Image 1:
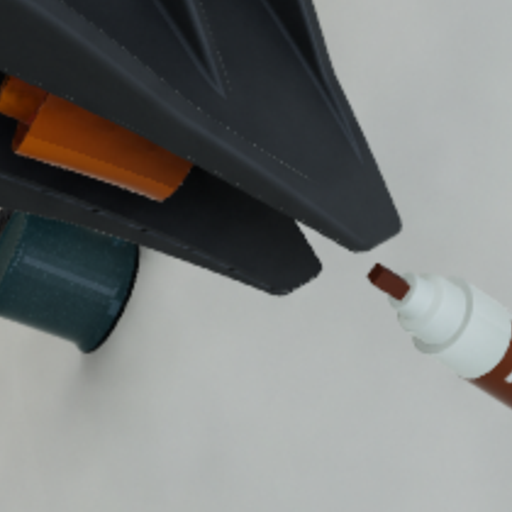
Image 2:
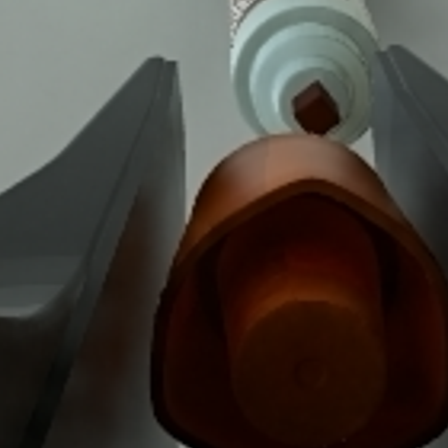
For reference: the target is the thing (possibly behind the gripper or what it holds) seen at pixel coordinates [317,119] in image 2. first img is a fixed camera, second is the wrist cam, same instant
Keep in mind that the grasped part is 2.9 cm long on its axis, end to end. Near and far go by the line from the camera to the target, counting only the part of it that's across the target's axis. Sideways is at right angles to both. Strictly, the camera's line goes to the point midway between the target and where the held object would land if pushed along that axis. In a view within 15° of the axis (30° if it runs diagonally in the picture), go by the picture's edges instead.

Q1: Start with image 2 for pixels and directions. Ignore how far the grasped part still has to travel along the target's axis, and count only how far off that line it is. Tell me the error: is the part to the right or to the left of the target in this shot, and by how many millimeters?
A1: To the left, 3.8 millimeters
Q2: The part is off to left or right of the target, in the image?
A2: Left
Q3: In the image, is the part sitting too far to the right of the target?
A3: No
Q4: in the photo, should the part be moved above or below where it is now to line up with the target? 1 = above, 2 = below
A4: 2
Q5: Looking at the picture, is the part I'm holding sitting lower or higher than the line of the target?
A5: higher
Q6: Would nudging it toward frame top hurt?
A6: Yes
